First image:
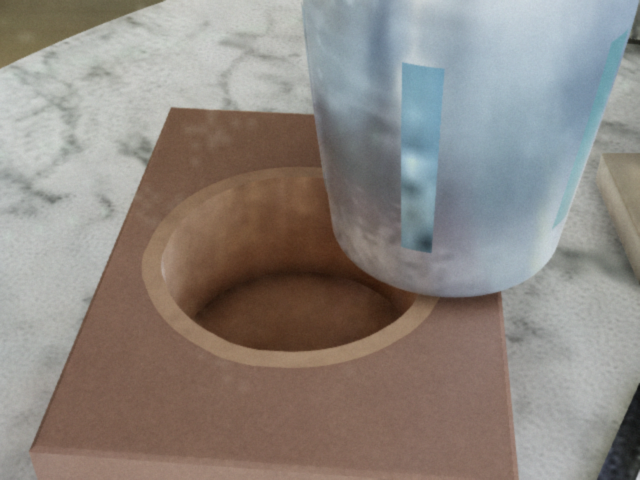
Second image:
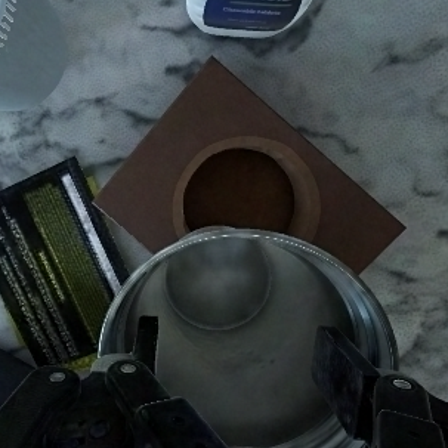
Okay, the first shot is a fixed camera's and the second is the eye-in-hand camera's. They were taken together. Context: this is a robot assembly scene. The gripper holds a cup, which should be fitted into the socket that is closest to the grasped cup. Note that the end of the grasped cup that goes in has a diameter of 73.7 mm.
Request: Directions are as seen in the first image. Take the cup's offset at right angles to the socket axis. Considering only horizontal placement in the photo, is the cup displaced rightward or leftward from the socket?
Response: It's displaced rightward.
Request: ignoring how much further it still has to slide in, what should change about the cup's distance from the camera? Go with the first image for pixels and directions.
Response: make it closer
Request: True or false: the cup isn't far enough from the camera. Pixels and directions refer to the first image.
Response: False
